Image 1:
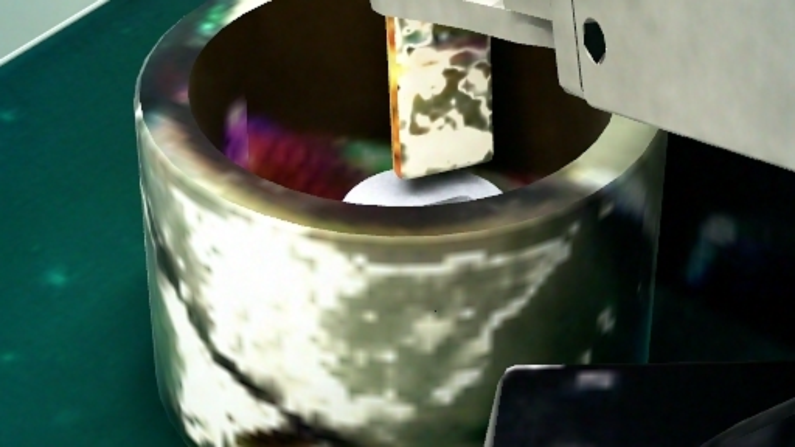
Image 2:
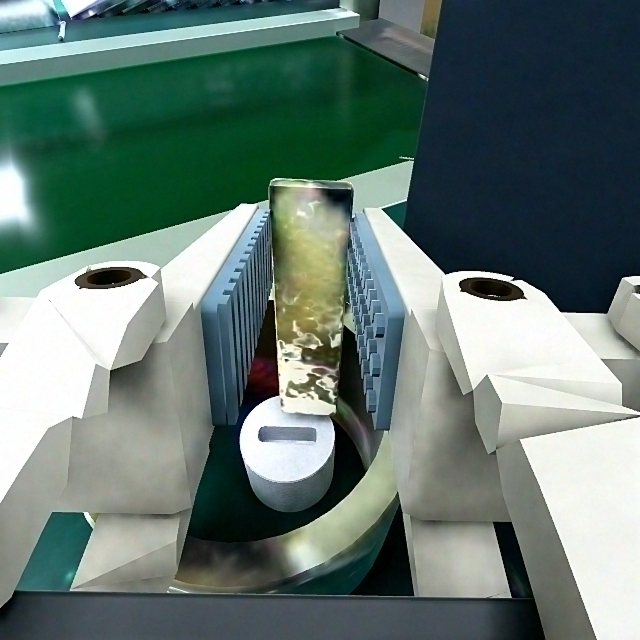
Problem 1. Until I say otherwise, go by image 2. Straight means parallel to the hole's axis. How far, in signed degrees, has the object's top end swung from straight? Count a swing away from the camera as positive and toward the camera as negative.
+8°
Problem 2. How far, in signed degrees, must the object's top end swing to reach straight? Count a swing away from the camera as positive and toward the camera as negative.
-8°
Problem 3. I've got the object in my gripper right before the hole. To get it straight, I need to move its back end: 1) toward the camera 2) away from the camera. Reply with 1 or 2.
1
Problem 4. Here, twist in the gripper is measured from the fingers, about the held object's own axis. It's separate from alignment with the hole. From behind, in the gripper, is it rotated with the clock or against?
with
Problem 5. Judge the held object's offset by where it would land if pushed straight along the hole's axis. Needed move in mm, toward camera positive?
6.5 mm
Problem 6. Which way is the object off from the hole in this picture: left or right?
right
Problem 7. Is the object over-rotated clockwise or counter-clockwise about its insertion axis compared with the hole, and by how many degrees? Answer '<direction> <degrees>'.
clockwise 2
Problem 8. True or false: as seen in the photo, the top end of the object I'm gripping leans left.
False
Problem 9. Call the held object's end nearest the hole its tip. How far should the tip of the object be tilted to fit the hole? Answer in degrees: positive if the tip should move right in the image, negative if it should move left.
+2°
